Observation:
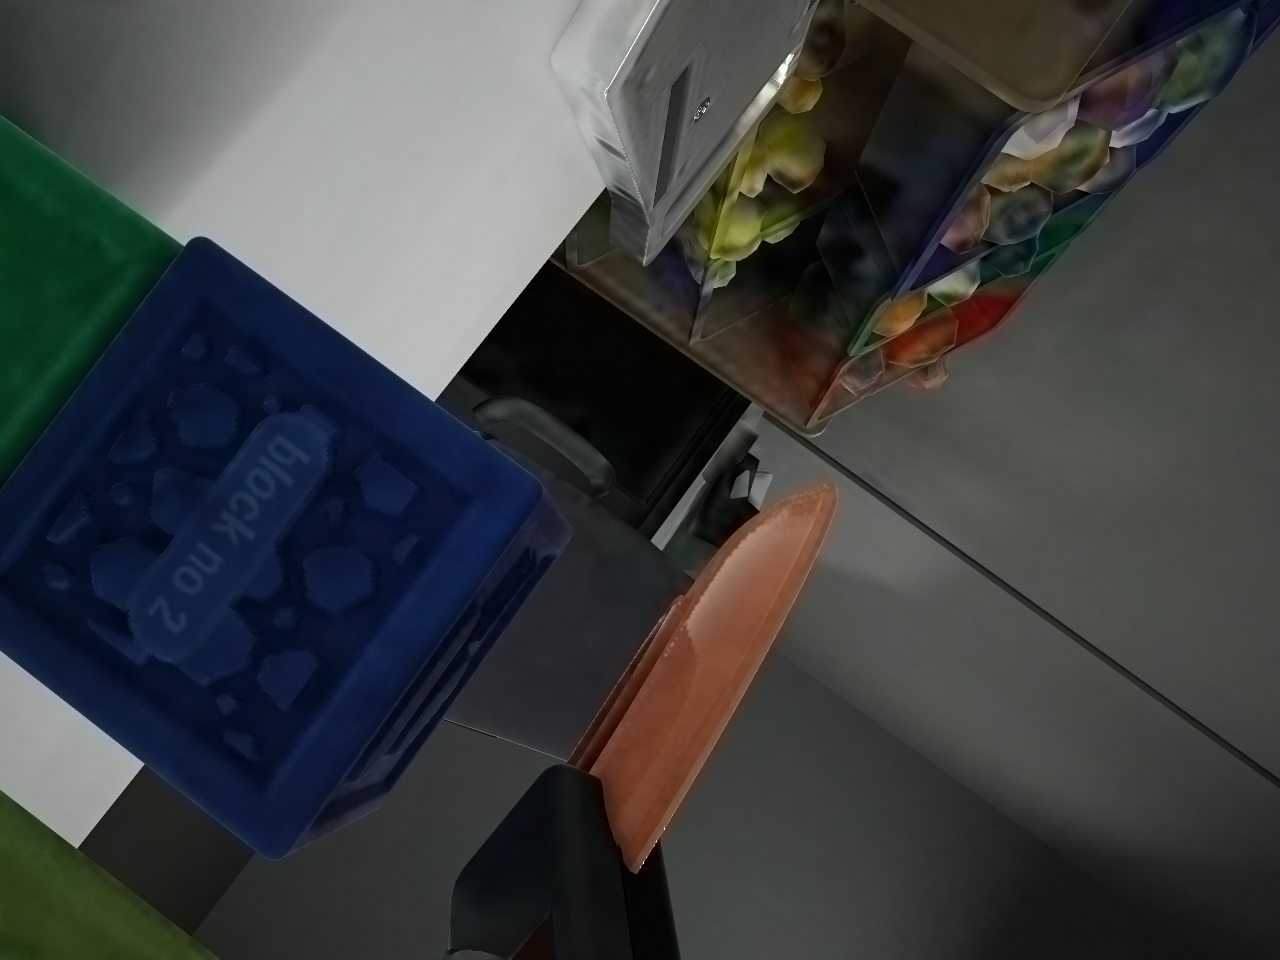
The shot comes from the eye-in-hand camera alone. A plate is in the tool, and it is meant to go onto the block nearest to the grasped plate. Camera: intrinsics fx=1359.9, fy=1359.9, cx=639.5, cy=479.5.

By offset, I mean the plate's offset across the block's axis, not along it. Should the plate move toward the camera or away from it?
away
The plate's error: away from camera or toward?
Toward the camera.
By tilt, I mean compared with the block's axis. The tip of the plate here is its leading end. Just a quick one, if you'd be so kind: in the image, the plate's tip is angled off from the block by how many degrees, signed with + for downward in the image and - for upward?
+3°
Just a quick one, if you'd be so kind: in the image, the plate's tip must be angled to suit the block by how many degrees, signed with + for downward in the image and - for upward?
-3°
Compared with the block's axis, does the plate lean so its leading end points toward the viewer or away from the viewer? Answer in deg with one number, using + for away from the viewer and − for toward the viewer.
-2
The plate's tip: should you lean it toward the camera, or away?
away
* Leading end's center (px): (571, 761)
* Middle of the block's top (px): (450, 675)
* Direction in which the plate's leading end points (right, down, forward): [-0.84, -0.54, 0.04]
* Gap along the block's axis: 19.9 mm
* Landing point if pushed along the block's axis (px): (449, 671)
